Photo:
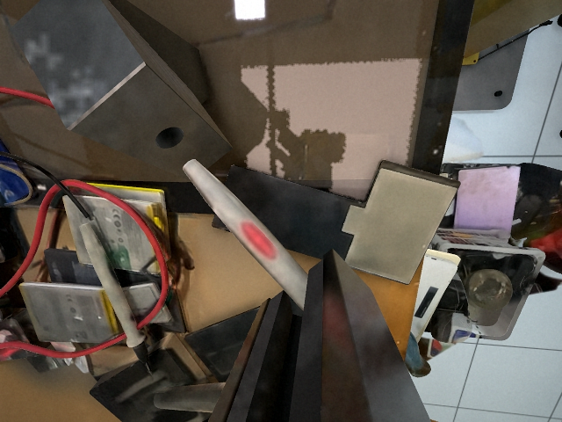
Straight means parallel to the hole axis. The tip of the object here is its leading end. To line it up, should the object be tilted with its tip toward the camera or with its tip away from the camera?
Tilt it 10° with its tip away from the camera.
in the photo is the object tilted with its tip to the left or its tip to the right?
left
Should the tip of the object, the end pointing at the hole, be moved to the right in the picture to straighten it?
Yes
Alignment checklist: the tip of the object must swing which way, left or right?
right
